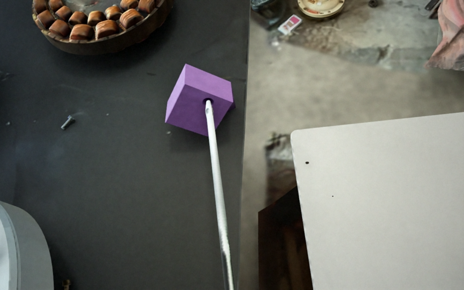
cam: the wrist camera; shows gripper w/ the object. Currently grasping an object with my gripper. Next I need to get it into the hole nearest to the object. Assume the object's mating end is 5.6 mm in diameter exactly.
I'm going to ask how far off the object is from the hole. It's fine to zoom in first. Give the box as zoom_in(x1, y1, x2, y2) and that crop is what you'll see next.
zoom_in(160, 60, 260, 160)
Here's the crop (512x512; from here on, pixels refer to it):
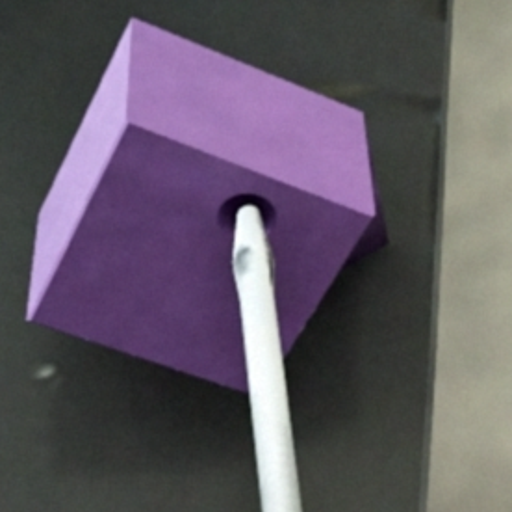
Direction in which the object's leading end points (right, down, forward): [-0.12, -0.67, 0.73]

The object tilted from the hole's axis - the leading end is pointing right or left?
Left

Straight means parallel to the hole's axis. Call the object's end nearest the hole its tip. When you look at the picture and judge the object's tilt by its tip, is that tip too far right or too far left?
The tip is too far left.
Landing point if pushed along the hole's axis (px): (248, 197)

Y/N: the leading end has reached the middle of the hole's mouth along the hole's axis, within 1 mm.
No
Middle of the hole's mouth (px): (247, 217)
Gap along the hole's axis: 4.1 mm

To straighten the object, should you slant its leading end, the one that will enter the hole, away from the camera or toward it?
toward
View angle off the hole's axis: 37 degrees
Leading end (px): (248, 214)

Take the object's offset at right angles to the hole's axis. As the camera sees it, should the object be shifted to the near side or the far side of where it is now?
the far side

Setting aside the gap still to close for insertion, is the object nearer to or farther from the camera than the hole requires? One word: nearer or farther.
nearer
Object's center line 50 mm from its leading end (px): (276, 453)
